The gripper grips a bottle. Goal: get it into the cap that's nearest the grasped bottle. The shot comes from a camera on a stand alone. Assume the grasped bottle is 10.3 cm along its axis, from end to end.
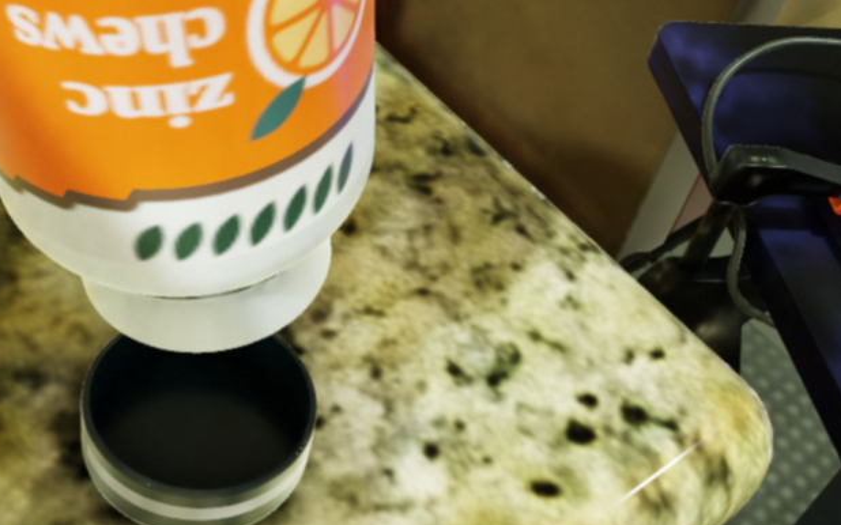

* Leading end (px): [207, 252]
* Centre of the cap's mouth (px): [202, 397]
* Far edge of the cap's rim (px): [210, 314]
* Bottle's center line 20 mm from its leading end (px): [190, 157]
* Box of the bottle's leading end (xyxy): [80, 163, 330, 352]
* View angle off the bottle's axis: 41°
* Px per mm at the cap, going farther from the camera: 4.7
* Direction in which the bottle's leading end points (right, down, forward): [-0.05, 0.60, 0.80]

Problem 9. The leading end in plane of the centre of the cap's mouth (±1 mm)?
No
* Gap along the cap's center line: 37 mm
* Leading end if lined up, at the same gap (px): [218, 252]

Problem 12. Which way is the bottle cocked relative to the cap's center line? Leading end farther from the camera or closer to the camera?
Farther

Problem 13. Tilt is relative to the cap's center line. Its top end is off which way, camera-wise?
Toward the camera.

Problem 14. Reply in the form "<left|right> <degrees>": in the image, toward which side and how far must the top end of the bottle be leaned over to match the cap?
right 10

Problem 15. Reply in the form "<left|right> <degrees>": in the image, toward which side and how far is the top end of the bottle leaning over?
left 10
